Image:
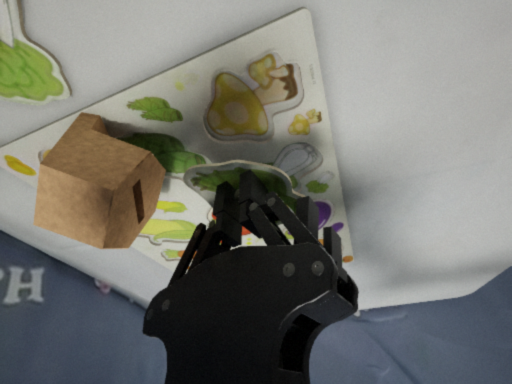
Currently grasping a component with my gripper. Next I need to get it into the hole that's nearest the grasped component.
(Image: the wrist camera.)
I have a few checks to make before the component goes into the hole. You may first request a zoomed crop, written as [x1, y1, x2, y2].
[80, 70, 300, 290]
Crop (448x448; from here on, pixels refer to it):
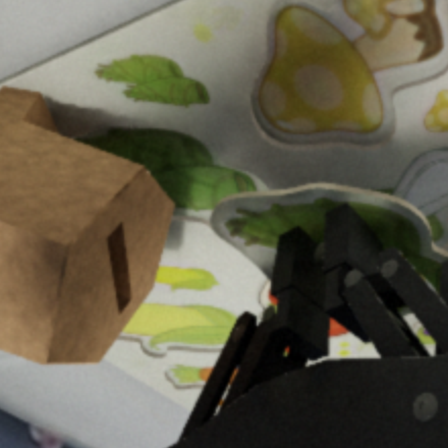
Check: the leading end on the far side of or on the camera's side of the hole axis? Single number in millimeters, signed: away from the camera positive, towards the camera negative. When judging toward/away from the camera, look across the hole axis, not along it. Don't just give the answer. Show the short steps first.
Leading end at (211, 214), hole at (120, 271)
Gap along the axis ≈ 19.5 mm
Pushed straight in, it lands at (147, 190)
Its miss has a component of 7.3 px towards the camera
Scale that way ≈ 1.42 px/mm
Offset = 7.3 / 1.42 = 5.1 mm
Answer: -5.1
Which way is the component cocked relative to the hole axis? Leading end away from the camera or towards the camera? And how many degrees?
towards, 3°
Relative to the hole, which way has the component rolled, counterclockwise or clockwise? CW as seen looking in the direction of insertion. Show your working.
Across its leading end, its midline runs from (209, 227) to (213, 201)
Matched to the hole, that would run from (210, 225) to (212, 202)
So it's rolled about 9° clockwise
Answer: clockwise
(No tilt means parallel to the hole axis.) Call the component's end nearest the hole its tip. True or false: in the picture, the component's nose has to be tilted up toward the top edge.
True
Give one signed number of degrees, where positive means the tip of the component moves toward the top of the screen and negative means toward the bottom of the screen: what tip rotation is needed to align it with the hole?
3
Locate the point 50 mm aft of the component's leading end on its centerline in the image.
(373, 265)
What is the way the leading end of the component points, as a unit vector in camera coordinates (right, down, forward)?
[-0.95, -0.30, -0.08]
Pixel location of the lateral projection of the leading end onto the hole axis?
(183, 294)
